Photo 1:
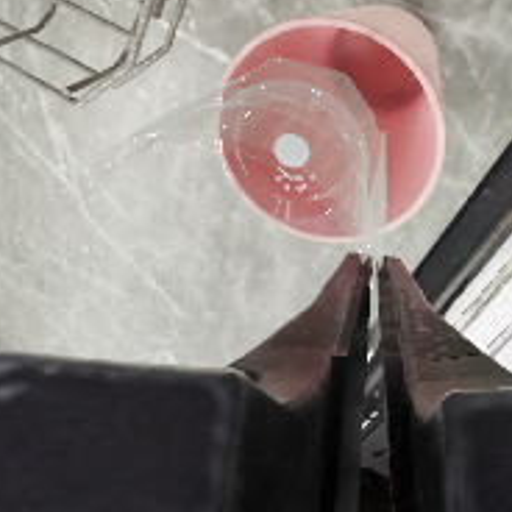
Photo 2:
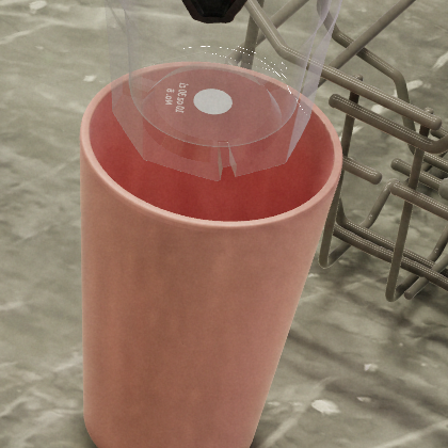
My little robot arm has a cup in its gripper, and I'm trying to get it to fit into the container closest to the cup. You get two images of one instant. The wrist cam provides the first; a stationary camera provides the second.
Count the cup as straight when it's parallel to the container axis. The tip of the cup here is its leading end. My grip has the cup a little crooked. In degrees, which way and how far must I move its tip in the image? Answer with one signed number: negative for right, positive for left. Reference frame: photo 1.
-3°

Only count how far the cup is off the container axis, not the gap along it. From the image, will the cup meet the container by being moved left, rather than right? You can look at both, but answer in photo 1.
No

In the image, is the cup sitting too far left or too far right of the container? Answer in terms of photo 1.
Left

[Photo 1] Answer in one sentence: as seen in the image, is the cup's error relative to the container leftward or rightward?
Its error is leftward.

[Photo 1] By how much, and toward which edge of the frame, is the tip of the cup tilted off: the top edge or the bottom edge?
2° toward the top edge

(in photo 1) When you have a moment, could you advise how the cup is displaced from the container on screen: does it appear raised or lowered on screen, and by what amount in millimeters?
Lowered, 2 mm

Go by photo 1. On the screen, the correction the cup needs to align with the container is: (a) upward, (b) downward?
(a) upward

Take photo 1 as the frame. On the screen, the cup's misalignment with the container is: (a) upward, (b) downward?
(b) downward
